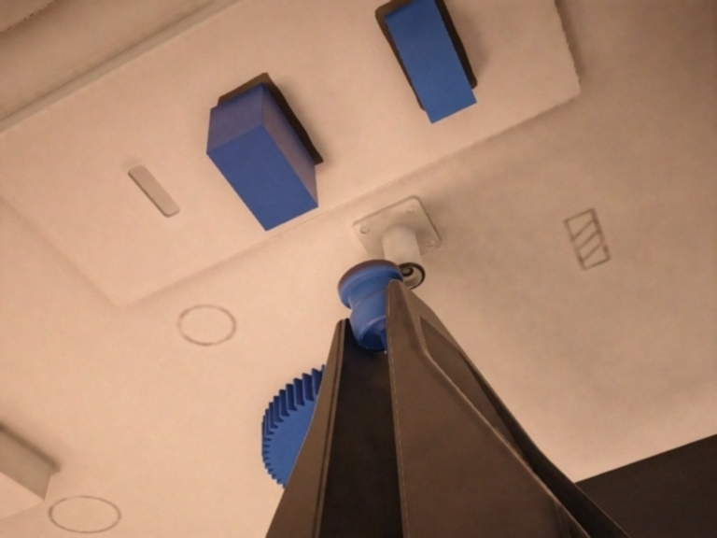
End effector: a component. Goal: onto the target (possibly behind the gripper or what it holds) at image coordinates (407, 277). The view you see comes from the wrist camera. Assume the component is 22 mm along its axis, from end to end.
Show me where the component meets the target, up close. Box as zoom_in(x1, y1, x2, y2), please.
zoom_in(290, 190, 470, 370)
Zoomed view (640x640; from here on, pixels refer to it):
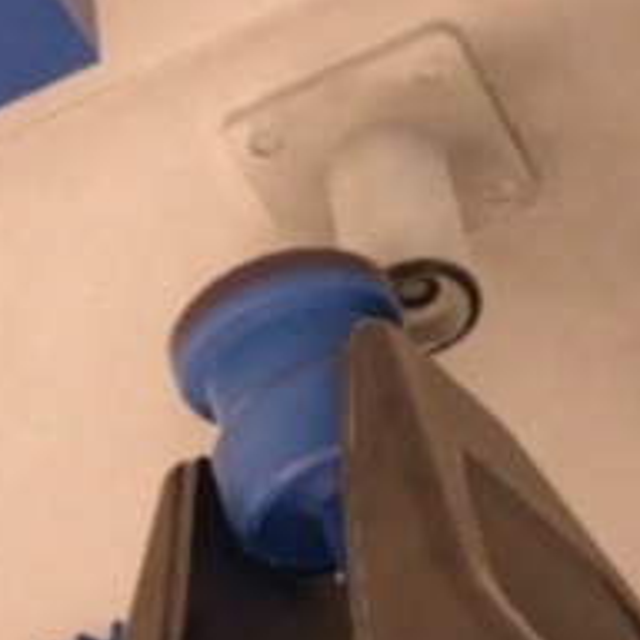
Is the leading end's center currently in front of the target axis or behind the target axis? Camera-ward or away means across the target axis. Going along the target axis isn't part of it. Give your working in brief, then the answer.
Leading end at (279, 320), target at (418, 313)
Gap along the axis ≈ 4.3 mm
Pushed straight on, it lands at (271, 275)
Its miss has a component of 66.5 px toward the viewer
Scale that way ≈ 11.5 px/mm
Offset = 66.5 / 11.5 = 5.8 mm
Answer: in front
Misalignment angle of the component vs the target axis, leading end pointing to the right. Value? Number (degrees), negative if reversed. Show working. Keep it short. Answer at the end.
Leading end at (279, 320)
10 mm back along its center line: (325, 446)
If it were straight, that would be at (298, 431)
The difference has a component of 23.0 px to the right
At about 16.78 px/mm, that's 23.0 / 16.78 = 1.4 mm
Its back end leans asin(1.4 / 10) = 8° that way, so its leading end points to the left
Answer: -8
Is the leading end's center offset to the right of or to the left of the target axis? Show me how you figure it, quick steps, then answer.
Leading end at (279, 320), target at (418, 313)
Gap along the axis ≈ 4.3 mm
Pushed straight on, it lands at (271, 275)
Its miss has a component of 136.8 px to the left
Scale that way ≈ 15.62 px/mm
Offset = 136.8 / 15.62 = 8.8 mm
Answer: left
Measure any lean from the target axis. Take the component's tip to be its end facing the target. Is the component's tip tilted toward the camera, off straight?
Yes.
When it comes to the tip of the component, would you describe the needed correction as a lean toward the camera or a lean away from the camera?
Away
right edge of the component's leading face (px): (391, 284)
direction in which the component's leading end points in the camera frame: [-0.27, -0.75, 0.60]
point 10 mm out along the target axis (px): (443, 420)
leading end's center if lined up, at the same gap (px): (429, 358)
